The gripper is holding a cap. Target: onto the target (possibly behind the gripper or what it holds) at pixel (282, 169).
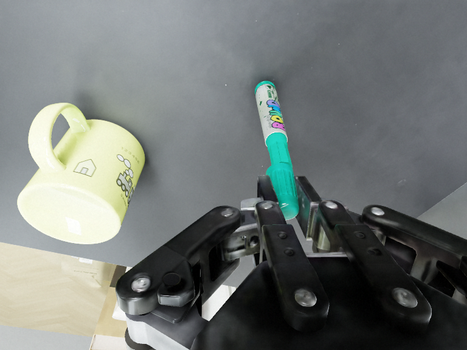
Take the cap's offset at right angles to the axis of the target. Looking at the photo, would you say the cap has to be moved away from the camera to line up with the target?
Yes
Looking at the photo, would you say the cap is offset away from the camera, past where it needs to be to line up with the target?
No
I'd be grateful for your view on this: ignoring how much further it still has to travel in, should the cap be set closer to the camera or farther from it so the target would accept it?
farther
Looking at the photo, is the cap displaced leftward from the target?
Yes
